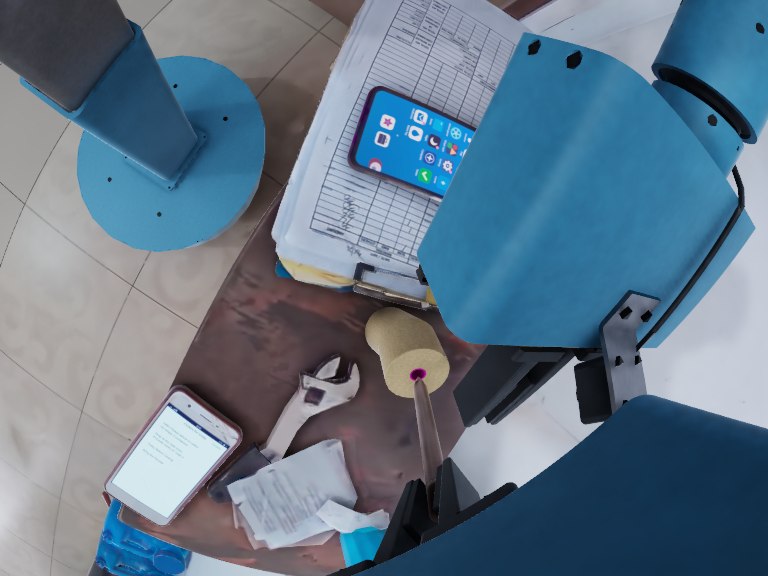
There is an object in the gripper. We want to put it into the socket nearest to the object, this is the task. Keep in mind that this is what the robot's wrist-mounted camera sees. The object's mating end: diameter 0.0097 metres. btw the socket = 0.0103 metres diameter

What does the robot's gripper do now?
Swing the object's tail end 3 degrees right and 21 degrees away from the camera, pivoting on its leading end. Then push it straight in.

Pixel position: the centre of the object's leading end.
[418, 377]

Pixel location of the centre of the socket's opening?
[417, 374]

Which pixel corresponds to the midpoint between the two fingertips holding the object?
[442, 489]

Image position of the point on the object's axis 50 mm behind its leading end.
[423, 408]

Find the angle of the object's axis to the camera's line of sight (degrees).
24 degrees

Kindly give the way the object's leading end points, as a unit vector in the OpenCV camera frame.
[0.02, -0.15, 0.99]

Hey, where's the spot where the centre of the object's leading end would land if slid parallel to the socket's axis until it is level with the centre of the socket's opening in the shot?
[417, 375]

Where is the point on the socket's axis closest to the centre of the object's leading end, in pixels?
[418, 376]

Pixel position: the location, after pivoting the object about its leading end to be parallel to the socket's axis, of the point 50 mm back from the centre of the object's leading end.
[435, 427]

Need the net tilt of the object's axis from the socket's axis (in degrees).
21 degrees
